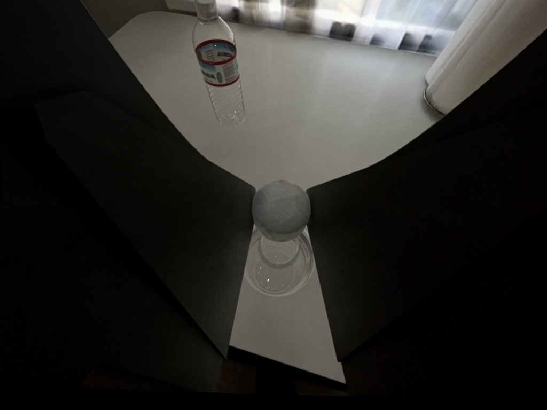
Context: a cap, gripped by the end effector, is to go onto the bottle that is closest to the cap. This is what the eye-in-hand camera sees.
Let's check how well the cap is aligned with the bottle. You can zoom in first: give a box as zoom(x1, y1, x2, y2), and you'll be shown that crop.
zoom(200, 150, 330, 280)
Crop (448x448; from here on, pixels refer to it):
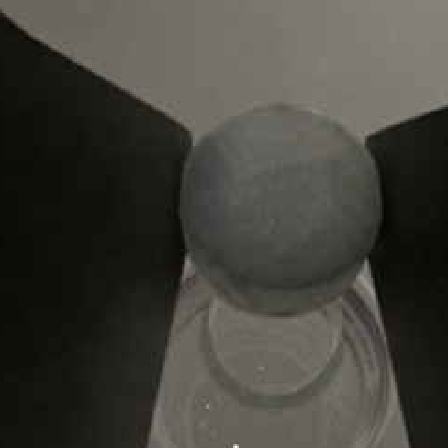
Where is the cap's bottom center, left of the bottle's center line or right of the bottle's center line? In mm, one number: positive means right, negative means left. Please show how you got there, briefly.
Bottom at (276, 227), bottle at (272, 332)
Gap along the axis ≈ 38.3 mm
Pushed straight on, it lands at (267, 294)
Its miss has a component of 4.4 px left
Scale that way ≈ 4.87 px/mm
Offset = 4.4 / 4.87 = 0.9 mm
Answer: -0.9
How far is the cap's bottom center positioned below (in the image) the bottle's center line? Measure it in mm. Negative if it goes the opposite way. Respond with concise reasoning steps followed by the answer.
Bottom at (276, 227), bottle at (272, 332)
Gap along the axis ≈ 38.3 mm
Pushed straight on, it lands at (267, 294)
Its miss has a component of 38.0 px up in the image
Scale that way ≈ 4.83 px/mm
Offset = 38.0 / 4.83 = 7.9 mm
Answer: -7.9
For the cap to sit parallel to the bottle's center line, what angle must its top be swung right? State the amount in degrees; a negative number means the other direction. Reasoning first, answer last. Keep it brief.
Bottom at (276, 227)
10 mm back along its center line: (279, 202)
If it were straight, that would be at (280, 201)
The difference has a component of 0.8 px left
At about 7.1 px/mm, that's 0.8 / 7.1 = 0.1 mm
Its top leans asin(0.1 / 10) = 1° that way, so its bottom points right
Answer: 1
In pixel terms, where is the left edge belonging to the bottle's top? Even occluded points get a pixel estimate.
(198, 332)
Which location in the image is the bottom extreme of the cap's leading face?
(278, 319)
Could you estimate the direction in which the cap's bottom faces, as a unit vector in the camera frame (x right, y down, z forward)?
[-0.01, 0.40, 0.92]
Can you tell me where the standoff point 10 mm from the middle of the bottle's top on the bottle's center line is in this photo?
(274, 321)
